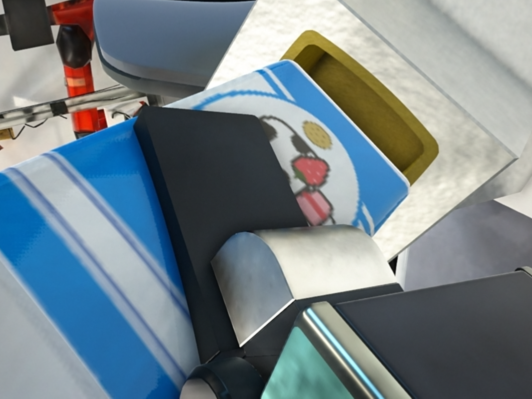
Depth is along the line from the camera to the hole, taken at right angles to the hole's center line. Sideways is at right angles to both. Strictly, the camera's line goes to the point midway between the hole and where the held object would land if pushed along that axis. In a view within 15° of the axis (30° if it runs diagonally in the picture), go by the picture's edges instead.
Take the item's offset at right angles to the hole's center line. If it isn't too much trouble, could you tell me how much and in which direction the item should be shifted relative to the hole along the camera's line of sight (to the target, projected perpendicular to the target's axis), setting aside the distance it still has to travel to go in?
5 mm away from the camera
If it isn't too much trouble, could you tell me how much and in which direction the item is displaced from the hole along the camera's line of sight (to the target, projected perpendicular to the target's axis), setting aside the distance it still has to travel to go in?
5 mm toward the camera
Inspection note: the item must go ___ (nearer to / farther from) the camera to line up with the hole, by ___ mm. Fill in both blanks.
Farther from, 5 mm
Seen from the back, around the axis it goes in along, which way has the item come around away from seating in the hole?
Clockwise
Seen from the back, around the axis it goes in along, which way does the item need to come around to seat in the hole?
Counterclockwise
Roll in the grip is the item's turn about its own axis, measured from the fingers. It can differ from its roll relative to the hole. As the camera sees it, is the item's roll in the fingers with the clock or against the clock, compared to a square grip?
with the clock
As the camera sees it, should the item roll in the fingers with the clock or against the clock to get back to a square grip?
against the clock
